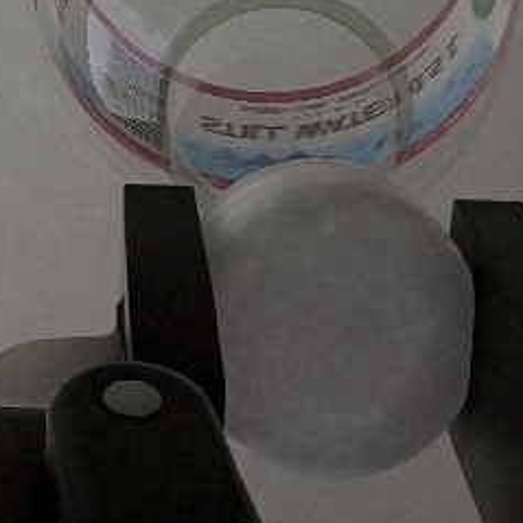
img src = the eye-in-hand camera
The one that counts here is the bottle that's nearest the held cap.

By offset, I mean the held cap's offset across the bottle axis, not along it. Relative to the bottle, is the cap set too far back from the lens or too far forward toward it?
Too far back from the lens, 12.9 mm.
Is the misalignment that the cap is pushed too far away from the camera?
Yes
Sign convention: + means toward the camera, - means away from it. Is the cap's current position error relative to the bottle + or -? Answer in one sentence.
The error is -.
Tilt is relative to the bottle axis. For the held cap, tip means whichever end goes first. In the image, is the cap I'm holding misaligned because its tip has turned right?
No
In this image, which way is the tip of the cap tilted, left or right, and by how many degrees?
Left, 6 degrees
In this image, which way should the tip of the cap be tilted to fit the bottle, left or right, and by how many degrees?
Right, 6 degrees
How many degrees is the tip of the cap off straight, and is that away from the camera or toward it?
14°, away from the camera
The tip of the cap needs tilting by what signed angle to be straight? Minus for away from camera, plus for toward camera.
+14°
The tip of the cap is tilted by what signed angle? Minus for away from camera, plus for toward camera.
-14°
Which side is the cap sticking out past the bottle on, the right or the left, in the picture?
right
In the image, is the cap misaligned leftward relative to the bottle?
No
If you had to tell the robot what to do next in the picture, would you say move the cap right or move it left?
I'd say move it left.
